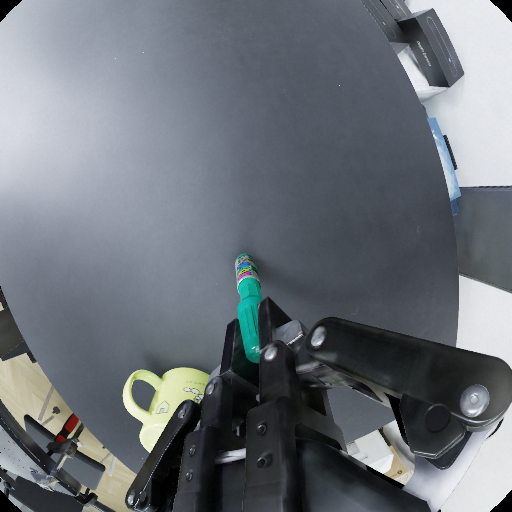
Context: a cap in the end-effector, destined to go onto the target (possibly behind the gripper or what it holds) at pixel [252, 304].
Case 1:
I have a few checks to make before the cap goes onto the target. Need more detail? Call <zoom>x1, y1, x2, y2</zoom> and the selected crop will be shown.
<zoom>220, 270, 320, 370</zoom>
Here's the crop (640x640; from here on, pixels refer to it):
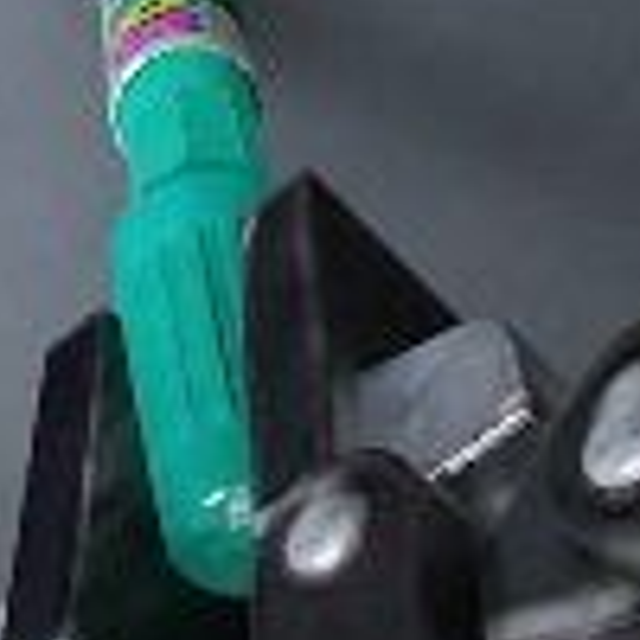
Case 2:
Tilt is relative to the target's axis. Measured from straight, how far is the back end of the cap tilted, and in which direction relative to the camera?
22°, away from the camera
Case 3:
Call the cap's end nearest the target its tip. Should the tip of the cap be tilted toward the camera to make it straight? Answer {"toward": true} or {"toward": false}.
{"toward": false}
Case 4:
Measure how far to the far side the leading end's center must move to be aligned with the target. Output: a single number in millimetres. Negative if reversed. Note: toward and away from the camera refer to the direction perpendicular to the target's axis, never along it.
0
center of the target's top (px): (207,223)
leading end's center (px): (208,243)
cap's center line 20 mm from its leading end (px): (243,421)
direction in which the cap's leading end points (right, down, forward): [-0.15, -0.53, 0.84]
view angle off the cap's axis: 45 degrees
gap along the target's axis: 4 mm
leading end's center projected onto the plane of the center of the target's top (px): (205,227)
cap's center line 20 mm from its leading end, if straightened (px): (226,346)
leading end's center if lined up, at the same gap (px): (209,239)
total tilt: 22 degrees
